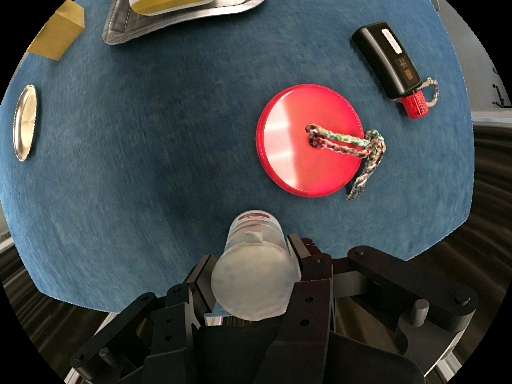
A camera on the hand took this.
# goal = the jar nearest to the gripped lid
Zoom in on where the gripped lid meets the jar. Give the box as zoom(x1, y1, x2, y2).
zoom(190, 210, 340, 360)
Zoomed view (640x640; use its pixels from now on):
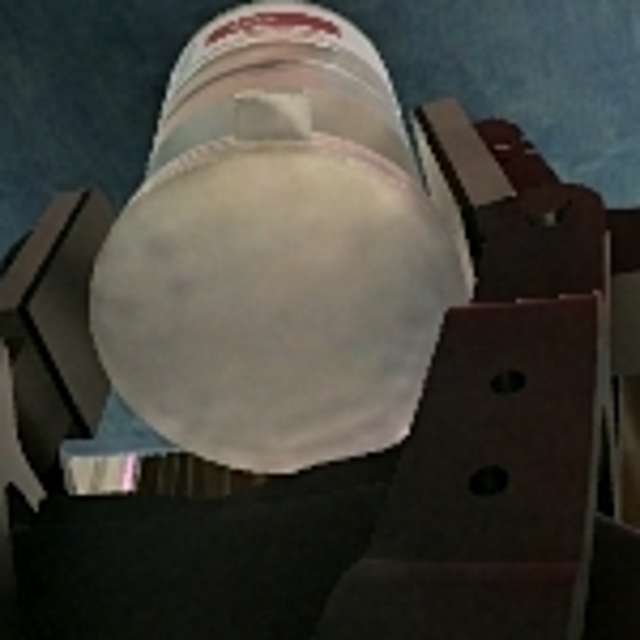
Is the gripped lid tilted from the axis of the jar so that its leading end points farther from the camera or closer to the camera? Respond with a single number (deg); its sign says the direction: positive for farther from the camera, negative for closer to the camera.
14
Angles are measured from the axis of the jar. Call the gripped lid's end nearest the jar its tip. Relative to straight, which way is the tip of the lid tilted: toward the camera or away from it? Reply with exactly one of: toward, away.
away
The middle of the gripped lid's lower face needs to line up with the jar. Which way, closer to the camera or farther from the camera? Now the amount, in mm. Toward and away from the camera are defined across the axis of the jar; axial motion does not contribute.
1 mm farther
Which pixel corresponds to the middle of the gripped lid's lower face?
[282, 297]
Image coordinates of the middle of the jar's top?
[282, 211]
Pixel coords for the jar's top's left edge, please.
[141, 212]
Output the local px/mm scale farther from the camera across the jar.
4.7
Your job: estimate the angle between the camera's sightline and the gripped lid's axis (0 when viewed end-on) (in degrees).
27
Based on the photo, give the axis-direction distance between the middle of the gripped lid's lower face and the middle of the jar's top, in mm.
24
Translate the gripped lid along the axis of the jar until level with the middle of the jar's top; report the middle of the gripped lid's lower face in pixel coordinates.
[279, 207]
